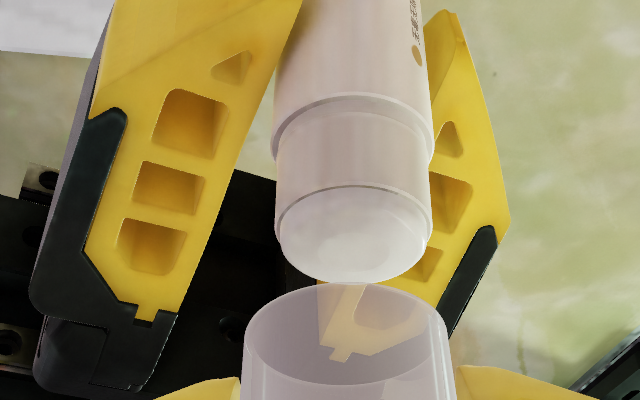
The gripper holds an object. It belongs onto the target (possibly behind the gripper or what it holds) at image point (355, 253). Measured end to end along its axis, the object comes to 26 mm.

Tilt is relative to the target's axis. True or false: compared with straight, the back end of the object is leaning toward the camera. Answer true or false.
true
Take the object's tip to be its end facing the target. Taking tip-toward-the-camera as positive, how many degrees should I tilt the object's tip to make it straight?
5 degrees
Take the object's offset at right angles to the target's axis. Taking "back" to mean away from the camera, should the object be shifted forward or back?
back
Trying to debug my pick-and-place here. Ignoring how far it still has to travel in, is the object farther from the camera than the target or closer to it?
Closer
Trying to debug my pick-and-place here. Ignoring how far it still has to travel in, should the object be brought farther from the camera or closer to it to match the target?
Farther
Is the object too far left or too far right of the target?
left
